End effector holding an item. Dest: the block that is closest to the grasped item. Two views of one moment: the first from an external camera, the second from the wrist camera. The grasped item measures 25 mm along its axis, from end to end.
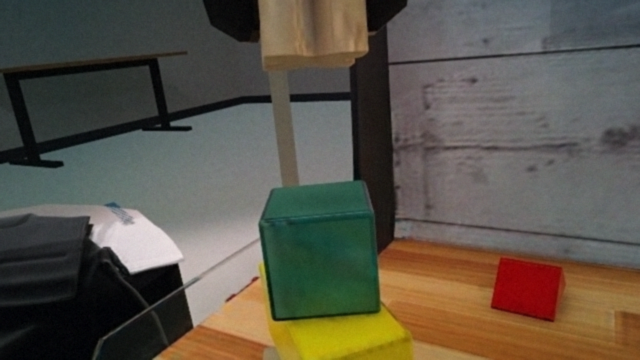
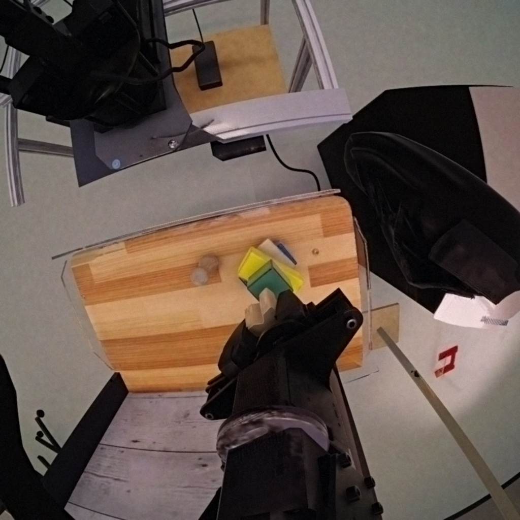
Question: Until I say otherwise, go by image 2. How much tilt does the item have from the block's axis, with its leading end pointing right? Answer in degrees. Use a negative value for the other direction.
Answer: -4.8
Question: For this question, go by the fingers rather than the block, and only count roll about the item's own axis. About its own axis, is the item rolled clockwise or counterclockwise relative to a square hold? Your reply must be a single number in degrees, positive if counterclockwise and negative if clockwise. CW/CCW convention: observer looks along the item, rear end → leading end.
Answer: 8.5
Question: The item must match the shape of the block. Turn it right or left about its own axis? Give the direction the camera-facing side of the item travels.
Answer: Right
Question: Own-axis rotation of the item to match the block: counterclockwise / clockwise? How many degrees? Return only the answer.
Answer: 8.7° clockwise
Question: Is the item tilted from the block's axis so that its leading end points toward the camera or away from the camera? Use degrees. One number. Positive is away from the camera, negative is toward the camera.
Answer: -9.1
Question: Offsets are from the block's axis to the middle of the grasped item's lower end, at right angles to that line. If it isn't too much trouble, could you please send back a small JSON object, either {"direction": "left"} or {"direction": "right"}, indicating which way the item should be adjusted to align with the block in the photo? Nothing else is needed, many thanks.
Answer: {"direction": "right"}
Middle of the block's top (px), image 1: (316, 197)
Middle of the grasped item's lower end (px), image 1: (312, 62)
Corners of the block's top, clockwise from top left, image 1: (270, 187), (365, 178), (374, 211), (256, 221)
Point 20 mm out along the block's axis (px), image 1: (308, 127)
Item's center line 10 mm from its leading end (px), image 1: (309, 21)
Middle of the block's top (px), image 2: (270, 290)
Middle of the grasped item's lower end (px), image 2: (267, 308)
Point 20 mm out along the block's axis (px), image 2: (271, 299)
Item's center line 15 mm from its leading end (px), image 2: (270, 320)
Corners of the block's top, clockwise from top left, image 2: (246, 288), (272, 266), (294, 291), (268, 312)
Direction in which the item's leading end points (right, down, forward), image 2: [-0.10, -0.38, 0.92]
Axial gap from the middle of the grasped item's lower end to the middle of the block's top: 36.7 mm
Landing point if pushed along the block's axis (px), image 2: (266, 290)
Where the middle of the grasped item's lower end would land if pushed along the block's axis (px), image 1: (326, 199)
